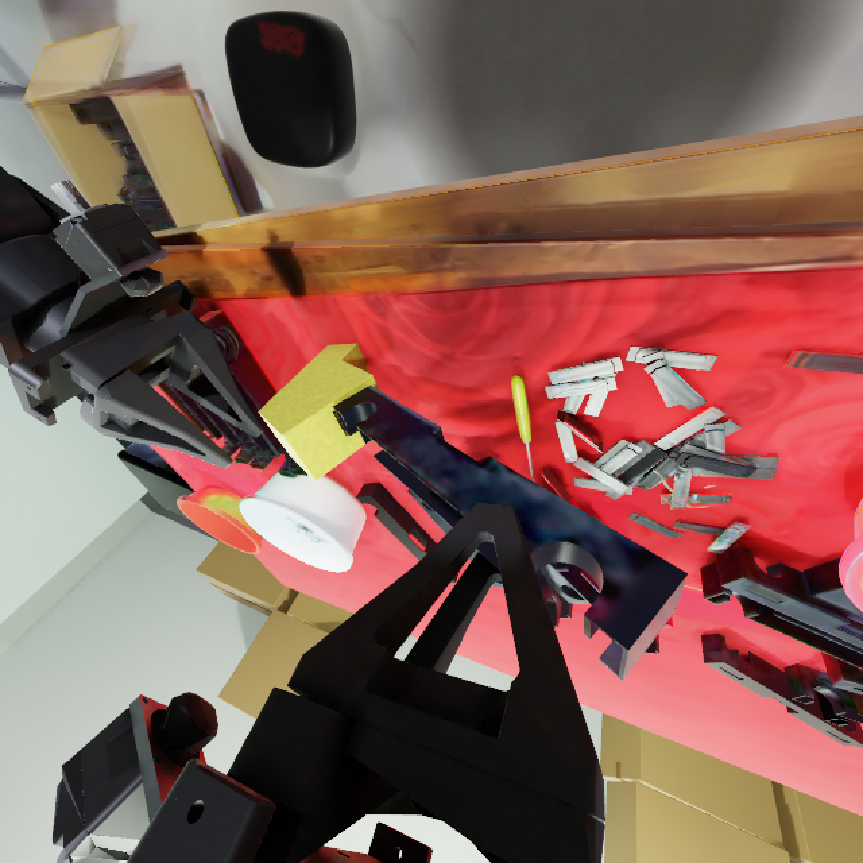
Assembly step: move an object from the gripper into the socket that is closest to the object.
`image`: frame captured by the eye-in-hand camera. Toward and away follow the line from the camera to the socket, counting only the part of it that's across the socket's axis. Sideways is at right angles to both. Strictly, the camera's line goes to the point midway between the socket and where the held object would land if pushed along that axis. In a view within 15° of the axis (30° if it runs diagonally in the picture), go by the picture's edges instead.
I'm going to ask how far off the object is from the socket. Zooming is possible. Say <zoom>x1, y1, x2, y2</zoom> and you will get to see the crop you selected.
<zoom>300, 340, 470, 510</zoom>
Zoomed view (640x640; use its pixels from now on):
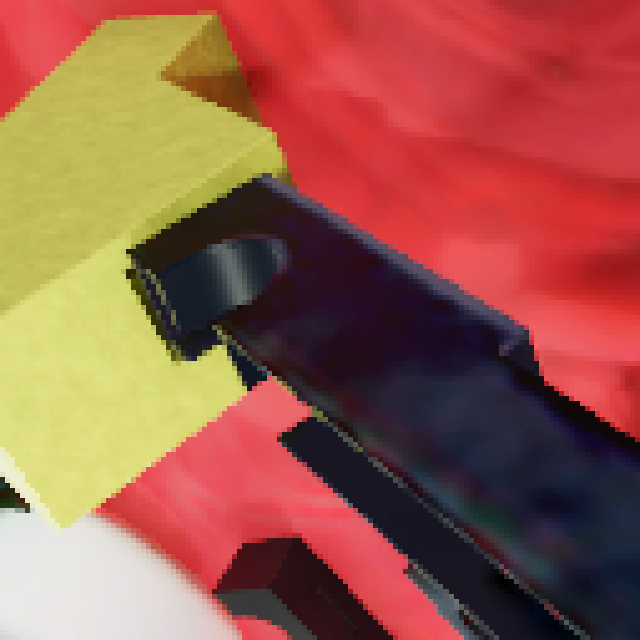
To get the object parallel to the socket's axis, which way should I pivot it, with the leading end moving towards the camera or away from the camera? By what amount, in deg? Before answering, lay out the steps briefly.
If it were straight, the object would be seen about 36° from end-on
It's seen about 32° from end-on
Its rear end leans 36 - 32 = 4° towards the camera, so its leading end points away from the camera
Final answer: Towards, 4°
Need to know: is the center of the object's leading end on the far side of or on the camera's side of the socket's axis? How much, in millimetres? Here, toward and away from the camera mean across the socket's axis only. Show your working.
Leading end at x=219, y=259, socket at x=217, y=273
Gap along the axis ≈ 2.7 mm
Pushed straight in, it lands at x=211, y=254
Its miss has a component of 14.5 px towards the camera
Scale that way ≈ 4.59 px/mm
Offset = 14.5 / 4.59 = 3.2 mm
Final answer: Camera's side, 3.2 mm
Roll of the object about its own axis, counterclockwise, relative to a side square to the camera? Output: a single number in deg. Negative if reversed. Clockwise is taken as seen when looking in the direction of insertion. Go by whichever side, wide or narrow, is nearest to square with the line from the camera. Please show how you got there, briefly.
Across its leading end, its midline runs from x=149, y=300 to x=285, y=219
Square to the camera, that would run from x=170, y=324 to x=267, y=195
So it's rolled about 25° clockwise
Final answer: -25
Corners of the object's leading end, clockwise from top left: x=124, y=251, x=265, y=170, x=305, y=266, x=173, y=347
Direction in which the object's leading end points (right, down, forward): [-0.58, -0.37, 0.72]
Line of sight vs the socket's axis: 36°
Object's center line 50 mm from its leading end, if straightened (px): x=384, y=360
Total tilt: 5°
